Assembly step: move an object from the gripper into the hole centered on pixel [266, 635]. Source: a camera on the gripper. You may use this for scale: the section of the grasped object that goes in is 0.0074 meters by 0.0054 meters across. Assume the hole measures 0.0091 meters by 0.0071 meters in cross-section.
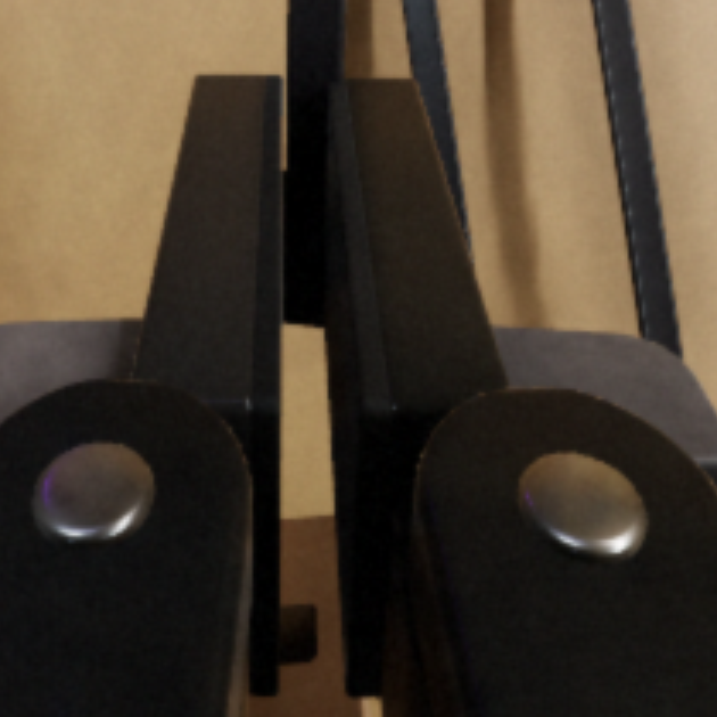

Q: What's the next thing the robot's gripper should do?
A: Tilt the object's rear end 5° to the left and 9° further from the camera, pivoting on its leading end. Roll it 12° anticlockwise, as seen from its rear end. Shift the object 7.2 mm to the left. Then push it straight in.

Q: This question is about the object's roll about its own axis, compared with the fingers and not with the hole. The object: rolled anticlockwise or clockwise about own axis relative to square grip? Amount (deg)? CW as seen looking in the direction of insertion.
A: Clockwise, 12°

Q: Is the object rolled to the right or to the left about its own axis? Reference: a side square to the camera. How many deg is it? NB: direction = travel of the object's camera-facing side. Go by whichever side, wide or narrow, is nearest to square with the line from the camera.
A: Left, 11°
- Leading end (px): (308, 314)
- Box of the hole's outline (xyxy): [211, 602, 317, 670]
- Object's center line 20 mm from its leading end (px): (304, 94)
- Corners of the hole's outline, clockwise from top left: (218, 611), (316, 602), (317, 662), (211, 670)
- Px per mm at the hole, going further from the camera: 8.3
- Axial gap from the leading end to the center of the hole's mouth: 28.9 mm
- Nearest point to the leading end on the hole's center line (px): (225, 327)
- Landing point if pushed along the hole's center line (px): (345, 622)
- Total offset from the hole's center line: 7.3 mm
